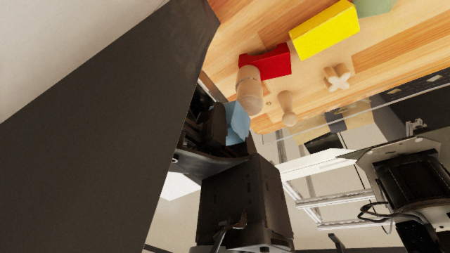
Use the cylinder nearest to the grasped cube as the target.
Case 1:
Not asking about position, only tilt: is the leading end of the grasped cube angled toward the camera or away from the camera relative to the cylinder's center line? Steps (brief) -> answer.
Leading end at (230, 112)
10 mm back along its center line: (228, 120)
If it were straight, that would be at (230, 119)
The difference has a component of 1.4 px away from the camera
At about 0.78 px/mm, that's 1.4 / 0.78 = 1.8 mm
Its back end leans asin(1.8 / 10) = 10° that way, so its leading end points toward the camera
So: toward
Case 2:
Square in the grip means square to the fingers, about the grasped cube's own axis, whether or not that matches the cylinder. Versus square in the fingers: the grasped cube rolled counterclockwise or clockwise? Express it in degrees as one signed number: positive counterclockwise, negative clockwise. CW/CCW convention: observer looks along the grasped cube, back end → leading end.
-10
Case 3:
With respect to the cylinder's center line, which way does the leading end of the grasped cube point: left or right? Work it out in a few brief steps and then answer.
Leading end at (230, 112)
10 mm back along its center line: (228, 120)
If it were straight, that would be at (230, 119)
The difference has a component of 1.2 px left
At about 1.07 px/mm, that's 1.2 / 1.07 = 1.1 mm
Its back end leans asin(1.1 / 10) = 6° that way, so its leading end points right
So: right
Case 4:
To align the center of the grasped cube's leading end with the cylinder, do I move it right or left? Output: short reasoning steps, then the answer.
Leading end at (230, 112), cylinder at (249, 106)
Gap along the axis ≈ 15.6 mm
Pushed straight on, it lands at (232, 102)
Its miss has a component of 17.5 px left
Scale that way ≈ 0.97 px/mm
Offset = 17.5 / 0.97 = 18.0 mm
So: right
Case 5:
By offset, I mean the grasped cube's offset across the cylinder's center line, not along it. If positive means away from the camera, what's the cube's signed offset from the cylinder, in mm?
-4.2 mm
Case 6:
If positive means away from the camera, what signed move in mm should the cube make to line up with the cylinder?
+4.2 mm
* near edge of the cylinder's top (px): (250, 95)
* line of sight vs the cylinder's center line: 39°
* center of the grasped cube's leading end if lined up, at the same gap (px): (249, 116)
